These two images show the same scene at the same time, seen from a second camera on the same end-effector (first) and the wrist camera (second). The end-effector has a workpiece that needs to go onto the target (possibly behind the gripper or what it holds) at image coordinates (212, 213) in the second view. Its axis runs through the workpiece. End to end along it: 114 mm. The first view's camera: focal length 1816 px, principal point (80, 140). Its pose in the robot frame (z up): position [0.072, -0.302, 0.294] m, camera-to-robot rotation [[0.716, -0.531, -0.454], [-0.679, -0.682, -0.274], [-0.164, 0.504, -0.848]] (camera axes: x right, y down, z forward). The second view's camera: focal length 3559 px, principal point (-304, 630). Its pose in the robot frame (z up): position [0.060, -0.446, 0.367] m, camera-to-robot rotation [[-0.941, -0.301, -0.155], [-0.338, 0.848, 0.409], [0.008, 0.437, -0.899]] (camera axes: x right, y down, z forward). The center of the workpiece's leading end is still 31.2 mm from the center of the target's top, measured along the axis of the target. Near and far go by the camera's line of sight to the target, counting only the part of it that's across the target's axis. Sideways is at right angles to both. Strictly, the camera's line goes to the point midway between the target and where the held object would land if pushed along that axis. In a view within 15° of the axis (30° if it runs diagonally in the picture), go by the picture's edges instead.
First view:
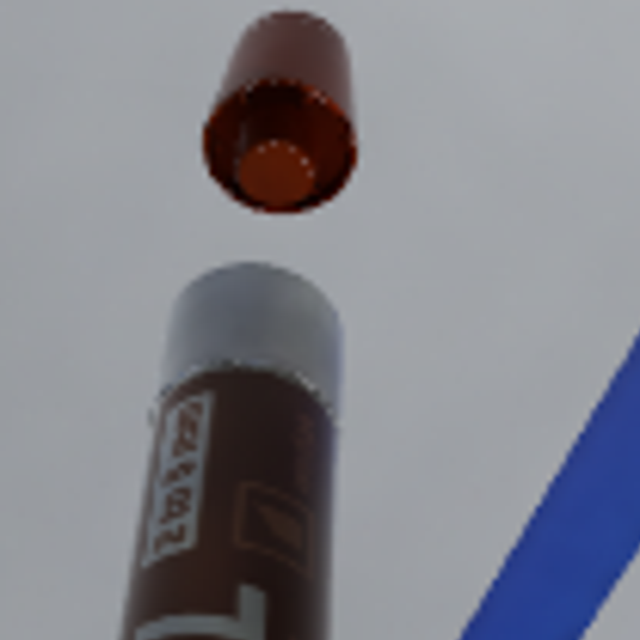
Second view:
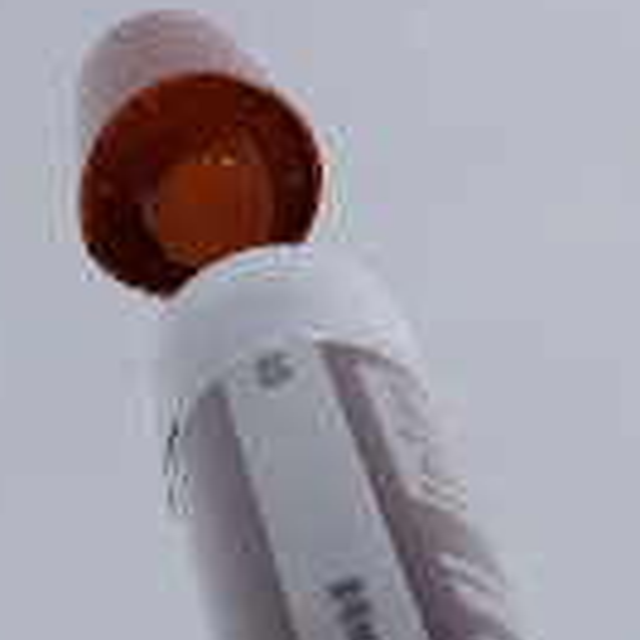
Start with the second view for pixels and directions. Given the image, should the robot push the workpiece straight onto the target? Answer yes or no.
Yes. It's lined up and straight, so slide it straight on.
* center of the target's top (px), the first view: (275, 174)
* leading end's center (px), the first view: (253, 334)
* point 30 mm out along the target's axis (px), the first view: (254, 328)
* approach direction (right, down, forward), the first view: [0.16, -0.50, 0.85]
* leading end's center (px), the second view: (276, 370)
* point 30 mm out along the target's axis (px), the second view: (274, 364)
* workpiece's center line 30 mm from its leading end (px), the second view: (338, 556)
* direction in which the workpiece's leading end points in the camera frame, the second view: [0.02, -0.43, 0.90]
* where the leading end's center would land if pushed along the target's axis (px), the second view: (211, 213)
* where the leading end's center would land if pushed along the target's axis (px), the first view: (276, 174)
